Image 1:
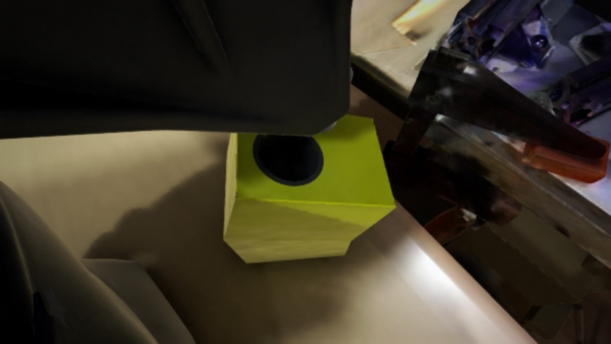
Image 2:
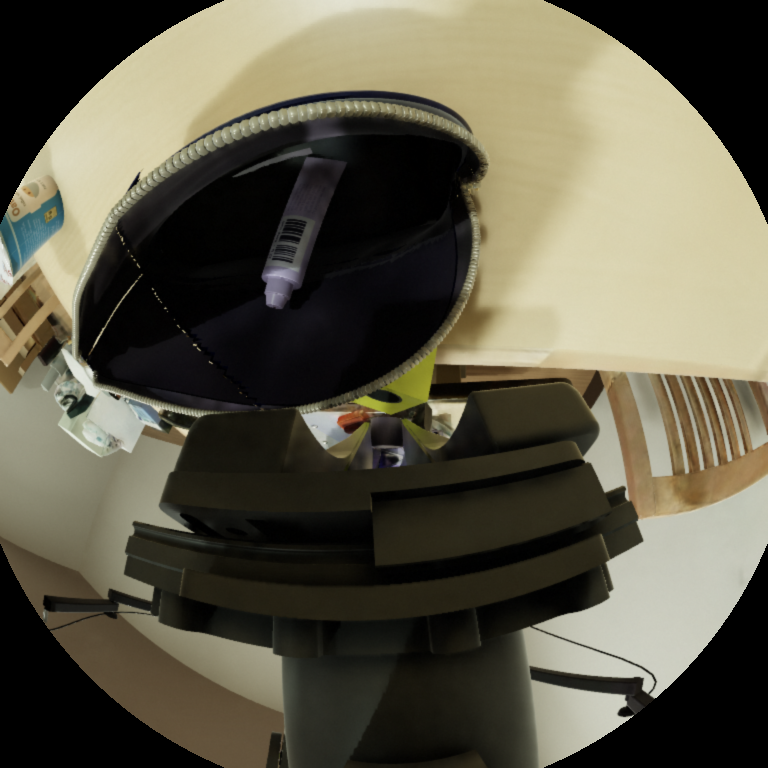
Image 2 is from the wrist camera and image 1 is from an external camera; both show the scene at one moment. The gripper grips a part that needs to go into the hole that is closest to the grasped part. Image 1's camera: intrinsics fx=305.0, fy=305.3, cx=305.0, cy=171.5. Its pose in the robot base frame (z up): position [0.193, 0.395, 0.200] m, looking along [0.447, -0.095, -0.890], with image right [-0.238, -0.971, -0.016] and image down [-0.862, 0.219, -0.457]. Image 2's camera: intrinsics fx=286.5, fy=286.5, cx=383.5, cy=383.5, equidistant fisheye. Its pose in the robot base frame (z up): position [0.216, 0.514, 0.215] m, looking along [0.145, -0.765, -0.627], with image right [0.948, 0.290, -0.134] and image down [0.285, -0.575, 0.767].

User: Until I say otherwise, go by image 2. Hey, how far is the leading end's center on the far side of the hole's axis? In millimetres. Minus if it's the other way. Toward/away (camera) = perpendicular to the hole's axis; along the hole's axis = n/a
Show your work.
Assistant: Image 2: leading end at (387, 420), hole at (382, 396)
Image 1: leading end at (305, 112), hole at (289, 153)
Let g be the gap along the axis, d the offset away from image 2's camera, and s the offset to the right in image 2
s ≈ 5.3 mm
In image 2 it looks 12.3 mm out along the axis: 0.96 g + 0.29 d - 0.01 s = 12.3
In image 1 it looks -1.0 mm across the axis (right is positive): 0.72 d - 0.7 s = -1.0
Solving: g = 11.7 mm, d = 3.8 mm
=> 3.8
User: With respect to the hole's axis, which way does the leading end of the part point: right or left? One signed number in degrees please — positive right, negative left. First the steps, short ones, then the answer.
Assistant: Leading end at (387, 420)
10 mm back along its center line: (386, 438)
If it were straight, that would be at (382, 437)
The difference has a component of 3.8 px right
At about 1.85 px/mm, that's 3.8 / 1.85 = 2.1 mm
Its rear end leans asin(2.1 / 10) = 12° that way, so its leading end points left
=> -12
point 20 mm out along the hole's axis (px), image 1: (311, 108)
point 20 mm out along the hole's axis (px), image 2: (374, 431)
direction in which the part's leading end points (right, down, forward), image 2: [0.02, -0.94, 0.33]
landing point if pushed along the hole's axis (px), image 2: (391, 400)
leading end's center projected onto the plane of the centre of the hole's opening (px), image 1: (293, 137)
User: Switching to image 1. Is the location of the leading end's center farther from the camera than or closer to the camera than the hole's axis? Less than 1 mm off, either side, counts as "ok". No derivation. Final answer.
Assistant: farther
